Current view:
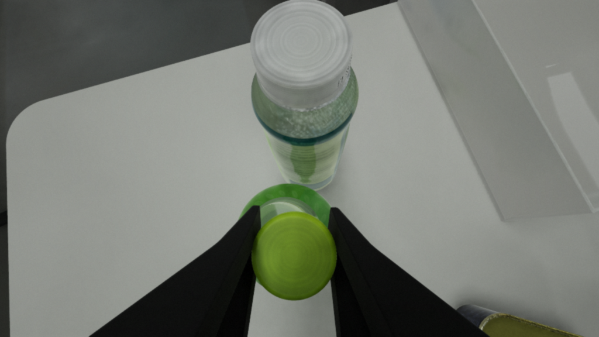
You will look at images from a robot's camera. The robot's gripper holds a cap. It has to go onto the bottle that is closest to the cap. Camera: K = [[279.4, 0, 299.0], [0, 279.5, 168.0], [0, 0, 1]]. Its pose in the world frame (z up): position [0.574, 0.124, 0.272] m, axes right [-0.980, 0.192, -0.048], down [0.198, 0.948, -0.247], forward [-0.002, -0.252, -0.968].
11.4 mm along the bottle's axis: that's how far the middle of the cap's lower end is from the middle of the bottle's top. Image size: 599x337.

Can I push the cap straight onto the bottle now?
No. Tilt the cap's rear end 4° left and 5° up in the image, pivoting on its leading end. Move the cap 8.5 mm left and 6.8 mm up in the image. Then push it straight on.
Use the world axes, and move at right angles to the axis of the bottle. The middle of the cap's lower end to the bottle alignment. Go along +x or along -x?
+x
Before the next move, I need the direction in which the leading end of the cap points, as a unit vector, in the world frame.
[0.05, -0.09, -0.99]
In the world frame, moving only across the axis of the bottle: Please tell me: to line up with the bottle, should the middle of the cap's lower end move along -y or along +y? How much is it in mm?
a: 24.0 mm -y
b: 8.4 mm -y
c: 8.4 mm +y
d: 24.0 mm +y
b
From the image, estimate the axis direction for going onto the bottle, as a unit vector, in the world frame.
[0.00, 0.00, -1.00]
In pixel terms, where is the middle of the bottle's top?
x=276, y=233
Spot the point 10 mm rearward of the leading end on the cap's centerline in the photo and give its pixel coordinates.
x=294, y=255
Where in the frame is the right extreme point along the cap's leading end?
x=334, y=251
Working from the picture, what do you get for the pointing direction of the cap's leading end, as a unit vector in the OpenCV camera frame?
[-0.01, 0.17, 0.99]
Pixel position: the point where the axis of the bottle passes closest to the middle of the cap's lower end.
x=272, y=233
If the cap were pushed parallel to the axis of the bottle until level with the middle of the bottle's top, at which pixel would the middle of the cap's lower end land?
x=296, y=250
